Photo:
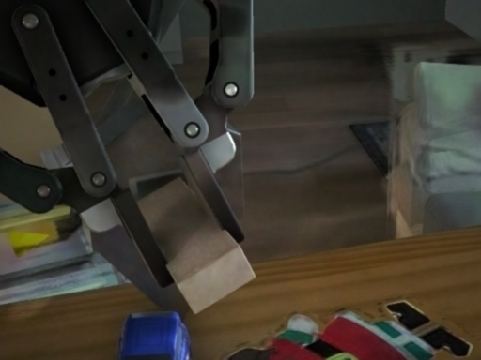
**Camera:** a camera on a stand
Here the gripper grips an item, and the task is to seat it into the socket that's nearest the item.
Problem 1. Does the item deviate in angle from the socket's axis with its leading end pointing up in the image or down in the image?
Down
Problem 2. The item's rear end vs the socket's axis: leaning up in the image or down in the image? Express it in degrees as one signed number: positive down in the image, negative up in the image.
-4
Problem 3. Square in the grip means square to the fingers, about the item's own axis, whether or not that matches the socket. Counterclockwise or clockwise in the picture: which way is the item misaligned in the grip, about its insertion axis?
counterclockwise
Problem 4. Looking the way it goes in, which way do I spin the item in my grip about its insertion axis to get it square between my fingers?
Clockwise
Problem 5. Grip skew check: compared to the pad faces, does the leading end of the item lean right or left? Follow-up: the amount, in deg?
0 degrees
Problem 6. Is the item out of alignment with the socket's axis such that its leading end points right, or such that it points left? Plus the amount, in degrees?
2 degrees right
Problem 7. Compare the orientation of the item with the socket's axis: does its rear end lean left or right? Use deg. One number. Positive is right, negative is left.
-2
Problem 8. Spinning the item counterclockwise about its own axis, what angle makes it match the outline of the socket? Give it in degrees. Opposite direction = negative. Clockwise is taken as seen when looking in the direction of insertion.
-21
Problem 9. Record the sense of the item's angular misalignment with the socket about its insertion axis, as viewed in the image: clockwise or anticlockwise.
anticlockwise
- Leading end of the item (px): x=161, y=204
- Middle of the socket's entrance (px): x=168, y=192
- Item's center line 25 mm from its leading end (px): x=177, y=225
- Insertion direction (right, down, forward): [-0.38, -0.38, 0.84]
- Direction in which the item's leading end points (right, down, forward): [-0.34, -0.32, 0.88]
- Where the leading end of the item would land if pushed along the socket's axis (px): x=155, y=196
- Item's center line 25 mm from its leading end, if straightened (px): x=179, y=229
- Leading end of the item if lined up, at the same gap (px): x=174, y=200
